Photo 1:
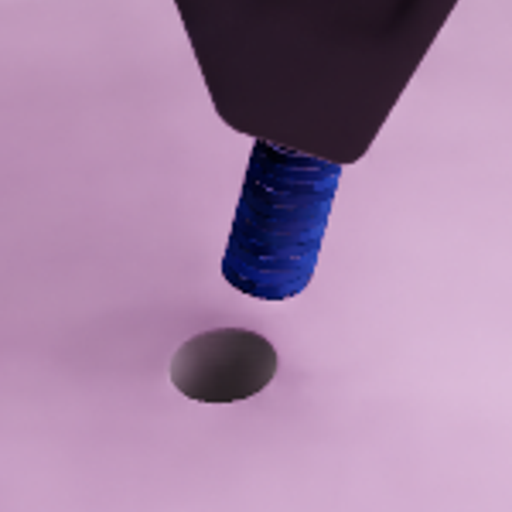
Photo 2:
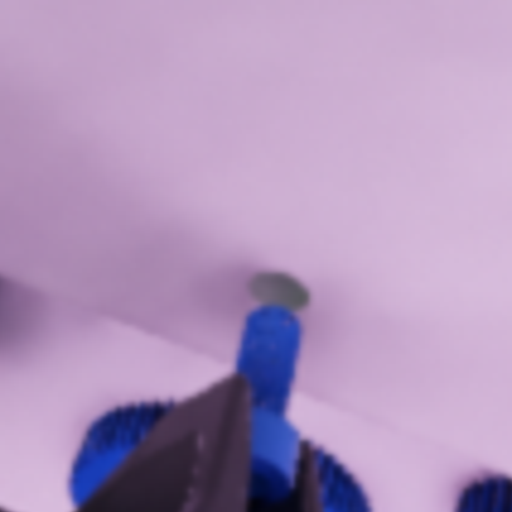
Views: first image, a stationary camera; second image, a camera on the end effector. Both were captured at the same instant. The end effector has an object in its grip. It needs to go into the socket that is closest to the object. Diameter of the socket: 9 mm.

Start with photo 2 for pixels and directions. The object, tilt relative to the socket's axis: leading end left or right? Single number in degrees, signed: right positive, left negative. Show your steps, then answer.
Leading end at (274, 325)
20 mm back along its center line: (253, 435)
If it were straight, that would be at (237, 439)
The difference has a component of 13.4 px right
At about 7.51 px/mm, that's 13.4 / 7.51 = 1.8 mm
Its rear end leans asin(1.8 / 20) = 5° that way, so its leading end points left
Answer: -5

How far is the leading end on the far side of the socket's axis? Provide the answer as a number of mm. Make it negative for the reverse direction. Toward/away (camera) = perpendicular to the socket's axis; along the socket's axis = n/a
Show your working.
Photo 2: leading end at (274, 325), socket at (277, 293)
Photo 1: leading end at (266, 273), socket at (224, 362)
Let g be the gap along the axis, d the offset away from photo 2's camera, and s the offset to the right in photo 2
s ≈ 0.9 mm
In photo 2 it looks 4.5 mm out along the axis: 0.79 g + 0.61 d = 4.5
In photo 1 it looks 7.2 mm out along the axis: 0.76 g - 0.46 d - 0.46 s = 7.2
Solving: g = 8.1 mm, d = -3.1 mm
Answer: -3.1

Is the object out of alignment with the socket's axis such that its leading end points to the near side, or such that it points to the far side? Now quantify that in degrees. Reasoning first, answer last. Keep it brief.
If it were straight, the object would be seen about 54° from end-on
It's seen about 48° from end-on
Its rear end leans 54 - 48 = 6° to the near side, so its leading end points to the far side
Answer: 6° to the far side
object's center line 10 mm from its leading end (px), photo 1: (293, 176)
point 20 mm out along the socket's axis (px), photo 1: (246, 167)
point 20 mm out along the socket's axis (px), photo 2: (243, 400)
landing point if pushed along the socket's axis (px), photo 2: (287, 283)
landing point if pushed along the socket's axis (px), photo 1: (257, 350)

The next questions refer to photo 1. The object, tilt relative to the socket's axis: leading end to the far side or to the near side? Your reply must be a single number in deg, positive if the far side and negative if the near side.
-1
